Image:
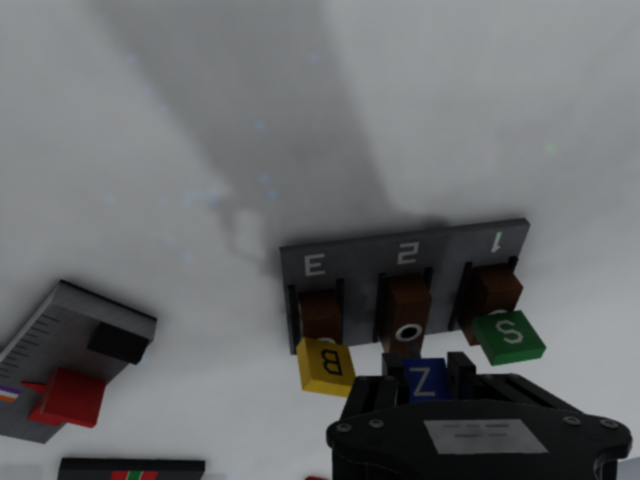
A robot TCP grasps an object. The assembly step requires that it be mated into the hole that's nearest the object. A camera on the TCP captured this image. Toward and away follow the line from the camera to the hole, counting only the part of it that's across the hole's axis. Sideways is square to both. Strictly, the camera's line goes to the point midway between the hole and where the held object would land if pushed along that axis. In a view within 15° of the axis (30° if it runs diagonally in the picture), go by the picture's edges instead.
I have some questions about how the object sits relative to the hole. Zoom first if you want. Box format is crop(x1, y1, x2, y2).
crop(350, 290, 460, 400)
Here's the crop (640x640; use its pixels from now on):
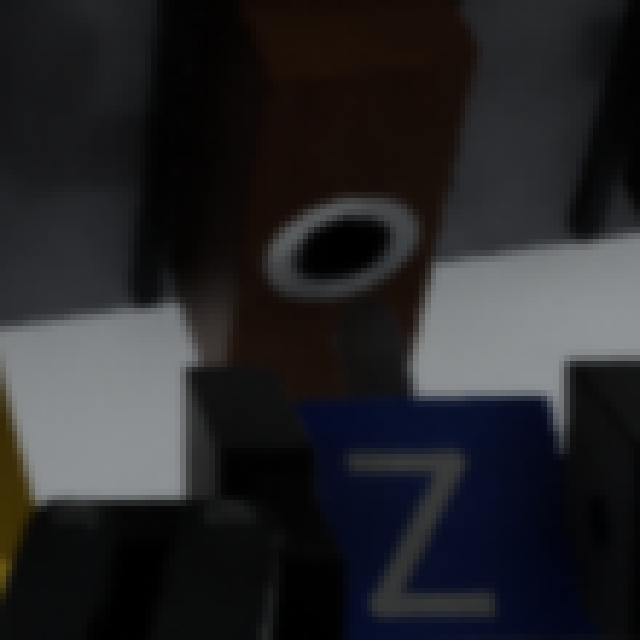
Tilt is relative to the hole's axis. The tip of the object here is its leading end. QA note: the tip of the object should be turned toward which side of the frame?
Left
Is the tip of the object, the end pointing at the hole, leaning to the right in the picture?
Yes
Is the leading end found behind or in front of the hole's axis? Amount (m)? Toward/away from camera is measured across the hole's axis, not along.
behind, 0.0021 m
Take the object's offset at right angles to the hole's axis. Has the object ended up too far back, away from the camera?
Yes
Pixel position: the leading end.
x=362, y=308
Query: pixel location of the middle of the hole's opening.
x=342, y=248
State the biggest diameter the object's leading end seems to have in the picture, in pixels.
60 px
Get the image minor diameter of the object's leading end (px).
31 px
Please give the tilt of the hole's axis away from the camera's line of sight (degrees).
56°
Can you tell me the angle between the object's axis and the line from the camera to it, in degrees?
59°
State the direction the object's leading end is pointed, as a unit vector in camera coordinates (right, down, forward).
[-0.01, -0.71, 0.71]
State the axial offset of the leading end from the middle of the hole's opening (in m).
0.0050 m
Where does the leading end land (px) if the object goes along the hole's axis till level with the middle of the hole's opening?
x=344, y=262
